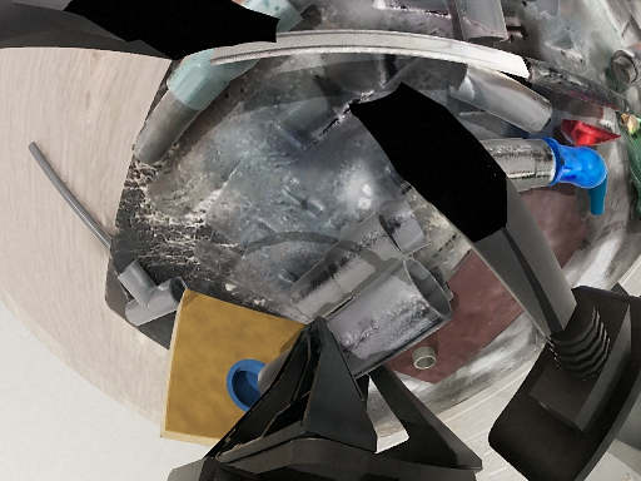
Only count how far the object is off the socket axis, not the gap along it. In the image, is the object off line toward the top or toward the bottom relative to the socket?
Toward the bottom

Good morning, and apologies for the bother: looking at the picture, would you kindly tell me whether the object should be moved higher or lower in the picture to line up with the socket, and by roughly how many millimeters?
Higher, by 9.6 mm

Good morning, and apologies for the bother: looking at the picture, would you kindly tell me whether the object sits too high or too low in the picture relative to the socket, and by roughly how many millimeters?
Too low, by 9.6 mm

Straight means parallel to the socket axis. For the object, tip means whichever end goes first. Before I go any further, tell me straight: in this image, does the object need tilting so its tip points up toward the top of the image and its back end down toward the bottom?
No

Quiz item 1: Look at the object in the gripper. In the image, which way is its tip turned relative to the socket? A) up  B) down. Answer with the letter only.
A

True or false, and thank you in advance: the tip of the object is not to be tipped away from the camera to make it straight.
False
